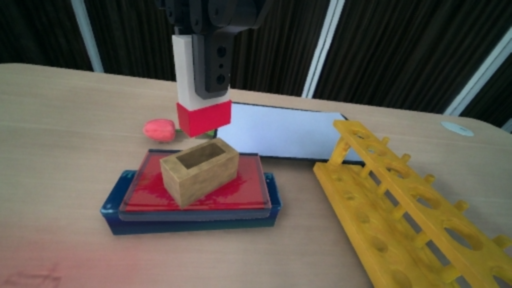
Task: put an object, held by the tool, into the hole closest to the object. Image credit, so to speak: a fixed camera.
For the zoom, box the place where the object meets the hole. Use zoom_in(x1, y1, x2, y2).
zoom_in(160, 80, 290, 210)
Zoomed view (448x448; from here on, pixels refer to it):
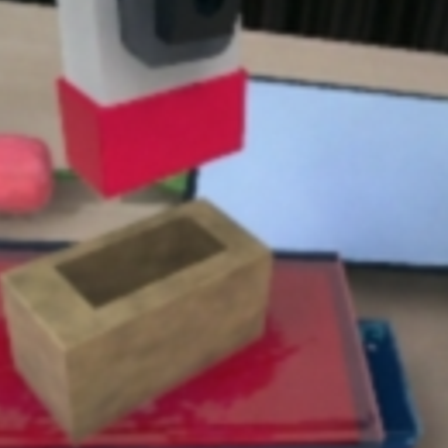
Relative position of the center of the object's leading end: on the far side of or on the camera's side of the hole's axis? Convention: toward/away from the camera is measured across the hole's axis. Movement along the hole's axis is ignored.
Far side
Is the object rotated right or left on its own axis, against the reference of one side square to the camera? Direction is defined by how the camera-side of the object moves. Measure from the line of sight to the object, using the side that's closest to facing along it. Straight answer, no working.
Right
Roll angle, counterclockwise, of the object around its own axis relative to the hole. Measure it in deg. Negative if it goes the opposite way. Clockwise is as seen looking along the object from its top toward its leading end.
0
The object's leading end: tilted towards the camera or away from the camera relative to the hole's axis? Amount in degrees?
1° away
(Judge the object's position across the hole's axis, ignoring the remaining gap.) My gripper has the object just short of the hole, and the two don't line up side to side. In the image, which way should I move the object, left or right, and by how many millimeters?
Left, 4 mm
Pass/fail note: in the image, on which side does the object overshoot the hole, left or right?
Right
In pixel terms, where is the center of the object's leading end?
[159, 157]
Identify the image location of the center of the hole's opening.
[145, 257]
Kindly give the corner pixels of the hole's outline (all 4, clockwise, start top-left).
[53, 266], [186, 214], [229, 248], [94, 309]
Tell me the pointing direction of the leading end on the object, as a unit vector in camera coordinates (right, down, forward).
[-0.12, 0.80, 0.59]
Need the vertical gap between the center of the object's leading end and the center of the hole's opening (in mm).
28
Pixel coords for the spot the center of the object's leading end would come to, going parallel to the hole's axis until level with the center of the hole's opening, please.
[159, 251]
